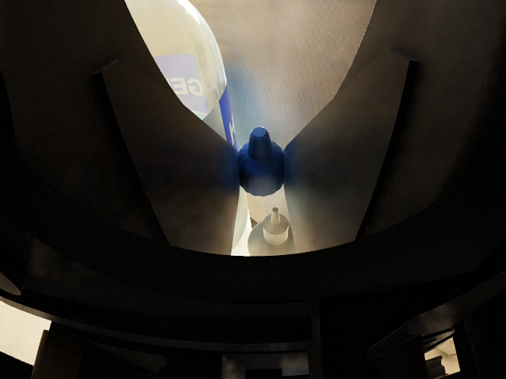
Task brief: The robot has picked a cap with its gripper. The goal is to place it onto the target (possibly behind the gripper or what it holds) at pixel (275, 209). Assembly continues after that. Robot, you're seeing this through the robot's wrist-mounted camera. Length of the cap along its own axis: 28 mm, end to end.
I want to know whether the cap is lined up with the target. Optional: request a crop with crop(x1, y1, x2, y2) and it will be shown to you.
crop(170, 80, 330, 240)
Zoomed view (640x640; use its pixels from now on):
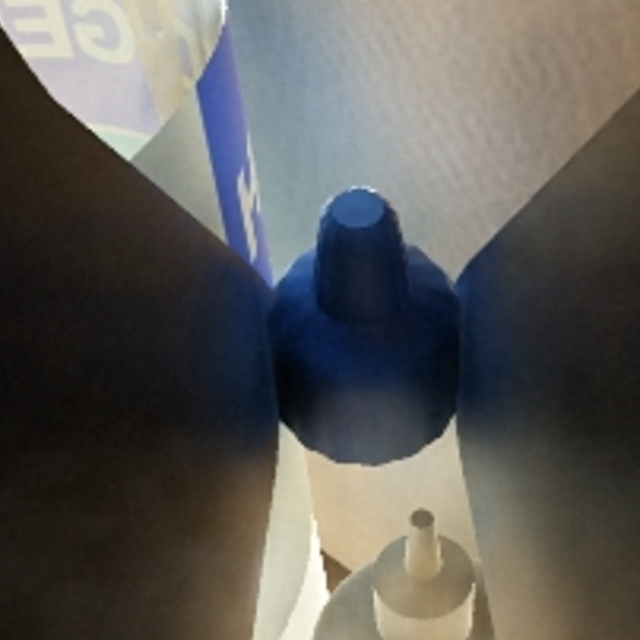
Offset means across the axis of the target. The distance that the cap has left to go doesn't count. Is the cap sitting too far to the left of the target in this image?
Yes
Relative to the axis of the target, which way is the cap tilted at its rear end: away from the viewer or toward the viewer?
Toward
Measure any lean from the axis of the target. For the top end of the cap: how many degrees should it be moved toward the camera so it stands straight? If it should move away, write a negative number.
-10°
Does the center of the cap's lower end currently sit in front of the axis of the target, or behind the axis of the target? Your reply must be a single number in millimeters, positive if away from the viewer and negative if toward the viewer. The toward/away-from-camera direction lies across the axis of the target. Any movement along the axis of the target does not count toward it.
-0.2
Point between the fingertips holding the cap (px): (356, 327)
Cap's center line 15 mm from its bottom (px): (362, 298)
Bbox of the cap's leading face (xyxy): [272, 305, 462, 466]
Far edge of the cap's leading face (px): (364, 305)
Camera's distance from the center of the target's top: 13.1 cm
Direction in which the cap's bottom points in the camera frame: [0.06, 0.48, 0.88]
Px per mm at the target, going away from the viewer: 6.6
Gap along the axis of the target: 26.7 mm
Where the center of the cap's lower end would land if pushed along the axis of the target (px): (379, 522)
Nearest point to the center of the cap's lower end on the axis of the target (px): (417, 377)
